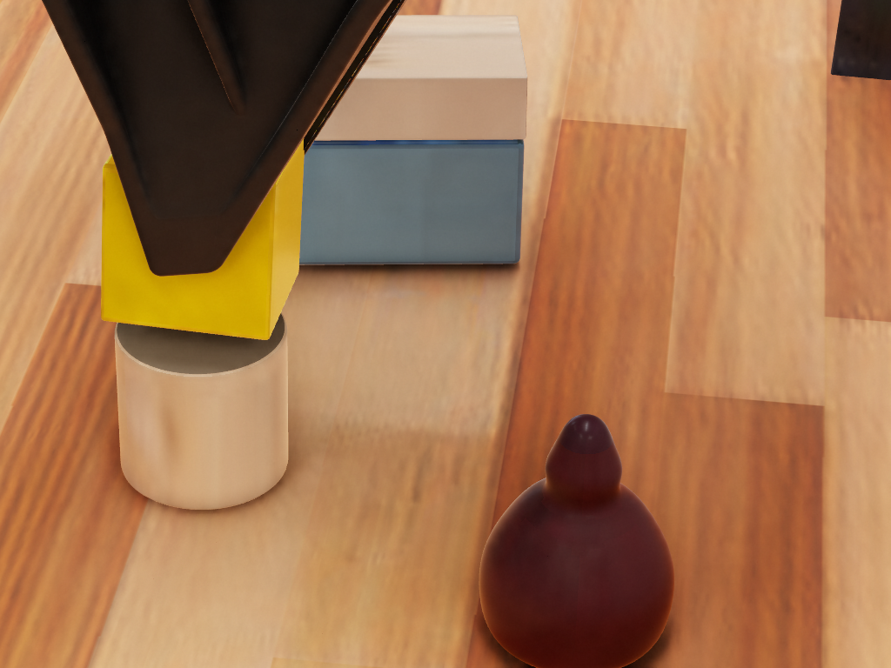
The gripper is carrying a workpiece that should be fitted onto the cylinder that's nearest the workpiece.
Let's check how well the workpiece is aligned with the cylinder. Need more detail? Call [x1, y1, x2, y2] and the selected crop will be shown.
[70, 150, 370, 450]
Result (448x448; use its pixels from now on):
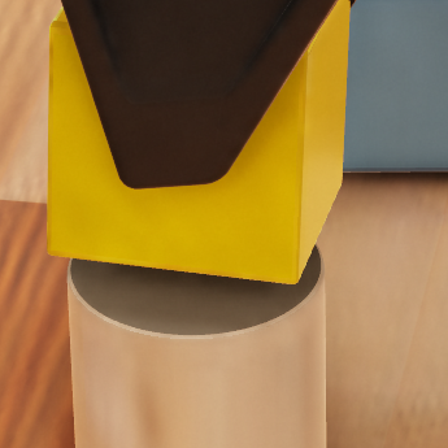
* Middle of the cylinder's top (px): (196, 264)
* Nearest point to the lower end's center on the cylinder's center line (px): (194, 218)
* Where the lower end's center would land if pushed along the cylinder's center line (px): (198, 266)
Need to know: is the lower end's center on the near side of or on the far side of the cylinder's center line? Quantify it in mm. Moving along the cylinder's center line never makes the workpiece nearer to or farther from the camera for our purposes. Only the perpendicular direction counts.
0.5 mm to the near side
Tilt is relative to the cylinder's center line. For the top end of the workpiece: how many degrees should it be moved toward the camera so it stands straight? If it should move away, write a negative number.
+6°
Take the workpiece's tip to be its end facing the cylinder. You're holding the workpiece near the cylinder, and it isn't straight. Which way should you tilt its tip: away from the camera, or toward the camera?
away
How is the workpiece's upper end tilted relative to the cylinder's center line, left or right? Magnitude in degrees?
3° right
